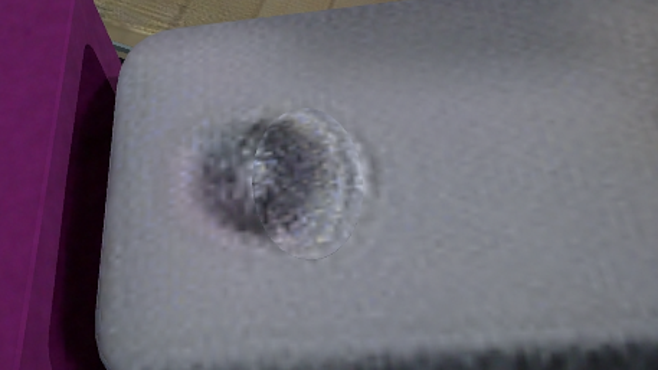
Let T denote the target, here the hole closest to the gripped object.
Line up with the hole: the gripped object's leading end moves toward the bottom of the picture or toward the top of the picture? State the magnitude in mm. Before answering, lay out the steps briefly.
Leading end at (121, 213), hole at (99, 215)
Gap along the axis ≈ 4.5 mm
Pushed straight in, it lands at (99, 217)
Its miss has a component of 1.5 px toward the bottom of the picture
Scale that way ≈ 5.21 px/mm
Offset = 1.5 / 5.21 = 0.3 mm
So: Up, 0.3 mm
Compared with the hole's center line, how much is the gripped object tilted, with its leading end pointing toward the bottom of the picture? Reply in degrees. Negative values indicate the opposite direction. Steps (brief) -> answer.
Leading end at (121, 213)
50 mm back along its center line: (388, 193)
If it were straight, that would be at (383, 163)
The difference has a component of 29.4 px toward the bottom of the picture
At about 5.61 px/mm, that's 29.4 / 5.61 = 5.2 mm
Its tail end leans asin(5.2 / 50) = 6° that way, so its leading end points toward the top of the picture
So: -6
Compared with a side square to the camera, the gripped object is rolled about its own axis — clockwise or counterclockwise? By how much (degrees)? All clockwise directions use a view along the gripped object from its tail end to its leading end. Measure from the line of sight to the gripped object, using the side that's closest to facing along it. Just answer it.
Clockwise, 26 degrees
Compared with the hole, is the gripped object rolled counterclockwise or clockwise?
Counterclockwise
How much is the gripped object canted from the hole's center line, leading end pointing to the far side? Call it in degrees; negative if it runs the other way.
1
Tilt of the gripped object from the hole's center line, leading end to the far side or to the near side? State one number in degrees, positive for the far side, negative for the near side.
1
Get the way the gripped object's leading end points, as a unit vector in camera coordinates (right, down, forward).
[-0.98, 0.10, 0.18]
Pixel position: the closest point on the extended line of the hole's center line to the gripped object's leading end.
(121, 211)
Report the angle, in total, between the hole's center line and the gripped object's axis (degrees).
6 degrees
